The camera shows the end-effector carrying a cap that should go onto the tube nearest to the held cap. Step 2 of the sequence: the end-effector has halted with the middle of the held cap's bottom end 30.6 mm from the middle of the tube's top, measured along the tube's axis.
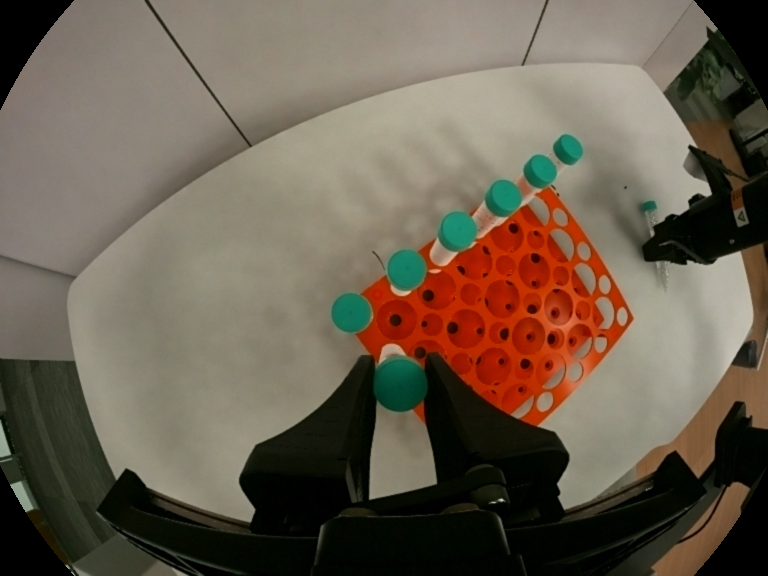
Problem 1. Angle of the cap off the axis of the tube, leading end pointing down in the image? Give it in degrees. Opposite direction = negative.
0
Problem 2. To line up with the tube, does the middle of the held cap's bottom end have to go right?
no
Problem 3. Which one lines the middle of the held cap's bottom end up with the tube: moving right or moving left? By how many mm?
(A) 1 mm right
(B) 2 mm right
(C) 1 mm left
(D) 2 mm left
D
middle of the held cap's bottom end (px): [399, 380]
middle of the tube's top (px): [394, 368]
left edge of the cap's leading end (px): [373, 380]
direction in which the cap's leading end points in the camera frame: [0.03, 0.11, 0.99]
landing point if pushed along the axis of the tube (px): [398, 368]
